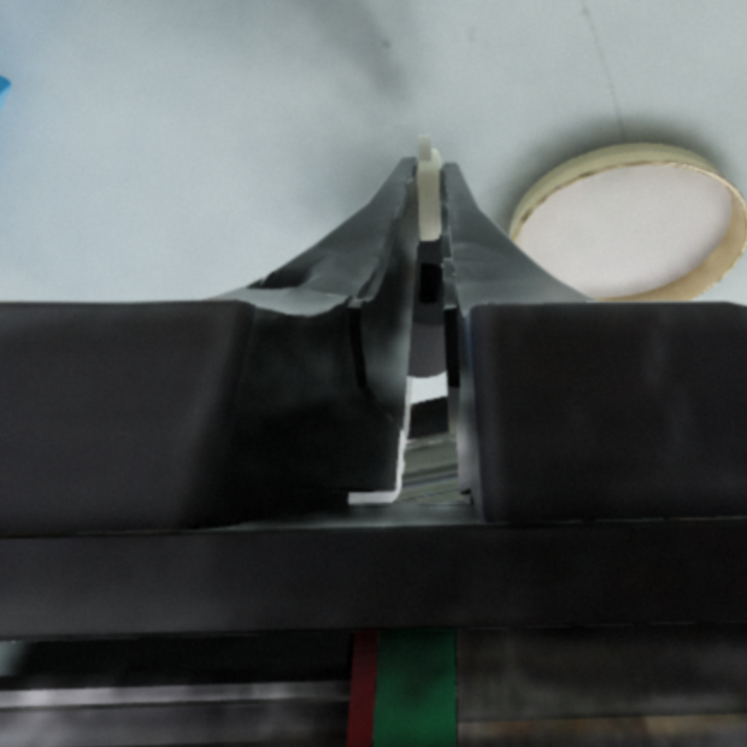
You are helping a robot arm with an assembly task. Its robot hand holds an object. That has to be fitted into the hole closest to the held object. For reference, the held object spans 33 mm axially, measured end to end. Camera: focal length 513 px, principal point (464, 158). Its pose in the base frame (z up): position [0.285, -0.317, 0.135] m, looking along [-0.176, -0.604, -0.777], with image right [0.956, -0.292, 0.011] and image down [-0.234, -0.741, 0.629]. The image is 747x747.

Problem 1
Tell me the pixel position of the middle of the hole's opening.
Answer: (431, 282)

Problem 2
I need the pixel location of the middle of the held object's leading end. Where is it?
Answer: (430, 232)

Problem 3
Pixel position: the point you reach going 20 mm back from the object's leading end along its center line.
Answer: (429, 176)

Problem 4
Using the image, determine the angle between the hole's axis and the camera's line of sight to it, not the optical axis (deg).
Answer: 38

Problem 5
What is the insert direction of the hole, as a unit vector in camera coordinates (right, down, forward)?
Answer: [-0.16, 0.77, 0.62]

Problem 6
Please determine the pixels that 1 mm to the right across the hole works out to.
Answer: 3.1

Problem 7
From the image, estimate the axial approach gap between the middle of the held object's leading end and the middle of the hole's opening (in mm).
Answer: 22.0

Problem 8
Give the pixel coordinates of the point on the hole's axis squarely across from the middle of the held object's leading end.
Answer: (440, 237)

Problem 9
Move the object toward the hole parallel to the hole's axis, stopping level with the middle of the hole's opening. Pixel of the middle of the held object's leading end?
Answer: (422, 278)

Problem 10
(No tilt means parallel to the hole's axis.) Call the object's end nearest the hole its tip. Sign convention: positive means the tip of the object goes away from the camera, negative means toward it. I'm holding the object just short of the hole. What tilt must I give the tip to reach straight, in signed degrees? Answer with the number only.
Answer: 8

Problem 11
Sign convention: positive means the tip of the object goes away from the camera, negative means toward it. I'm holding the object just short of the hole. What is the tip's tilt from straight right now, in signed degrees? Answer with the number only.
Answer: -8

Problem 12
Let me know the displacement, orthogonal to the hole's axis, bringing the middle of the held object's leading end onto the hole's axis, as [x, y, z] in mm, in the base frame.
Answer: [2.7, -1.3, 1.5]

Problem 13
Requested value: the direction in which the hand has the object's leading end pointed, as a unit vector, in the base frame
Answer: [-0.30, -0.94, 0.15]

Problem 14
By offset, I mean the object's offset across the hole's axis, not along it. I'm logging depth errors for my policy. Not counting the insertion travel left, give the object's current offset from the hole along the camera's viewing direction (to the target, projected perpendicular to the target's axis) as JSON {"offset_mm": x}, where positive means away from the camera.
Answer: {"offset_mm": 1.2}

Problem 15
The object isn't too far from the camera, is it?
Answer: Yes, it is.

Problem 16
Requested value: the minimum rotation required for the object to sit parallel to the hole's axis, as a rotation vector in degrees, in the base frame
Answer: [8, -4, -9]

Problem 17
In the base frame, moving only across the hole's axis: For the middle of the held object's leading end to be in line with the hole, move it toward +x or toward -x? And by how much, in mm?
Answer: 2.7 mm +x

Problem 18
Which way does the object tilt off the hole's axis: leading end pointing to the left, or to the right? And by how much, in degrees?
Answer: 10° right

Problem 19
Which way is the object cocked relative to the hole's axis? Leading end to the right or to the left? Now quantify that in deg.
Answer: 10° right

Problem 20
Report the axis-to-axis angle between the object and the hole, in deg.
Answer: 12
